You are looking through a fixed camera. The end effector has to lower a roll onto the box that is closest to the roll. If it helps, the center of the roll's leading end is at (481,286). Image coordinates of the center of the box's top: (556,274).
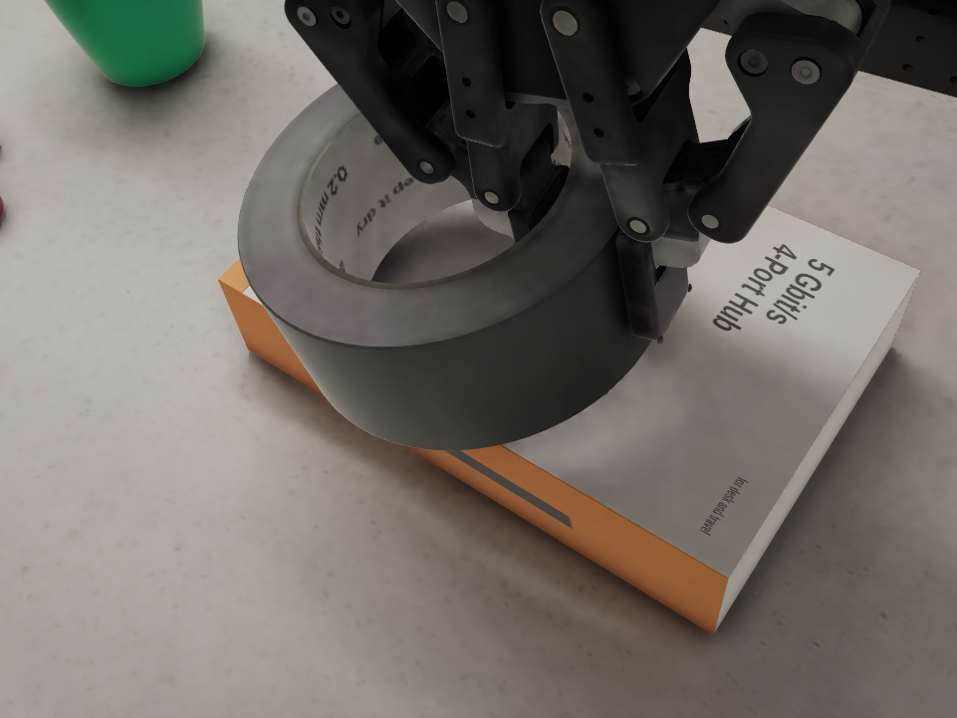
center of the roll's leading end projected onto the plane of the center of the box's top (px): (485,320)
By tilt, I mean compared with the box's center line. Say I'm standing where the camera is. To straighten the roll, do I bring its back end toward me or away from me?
Toward
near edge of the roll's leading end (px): (487,448)
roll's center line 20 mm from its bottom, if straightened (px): (476,244)
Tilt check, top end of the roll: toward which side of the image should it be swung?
Right
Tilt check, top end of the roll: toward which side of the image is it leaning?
Left
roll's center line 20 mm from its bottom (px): (463,244)
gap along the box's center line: 17.6 mm
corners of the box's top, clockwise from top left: (215,279), (437,63), (923,269), (728,581)
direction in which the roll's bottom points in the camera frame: [0.29, 0.58, 0.76]
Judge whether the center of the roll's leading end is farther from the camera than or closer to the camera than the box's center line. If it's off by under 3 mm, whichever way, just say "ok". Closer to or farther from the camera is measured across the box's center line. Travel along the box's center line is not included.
closer
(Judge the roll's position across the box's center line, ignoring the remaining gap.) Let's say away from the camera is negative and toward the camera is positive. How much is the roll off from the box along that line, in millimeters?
+16.3 mm
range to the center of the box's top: 36.4 cm
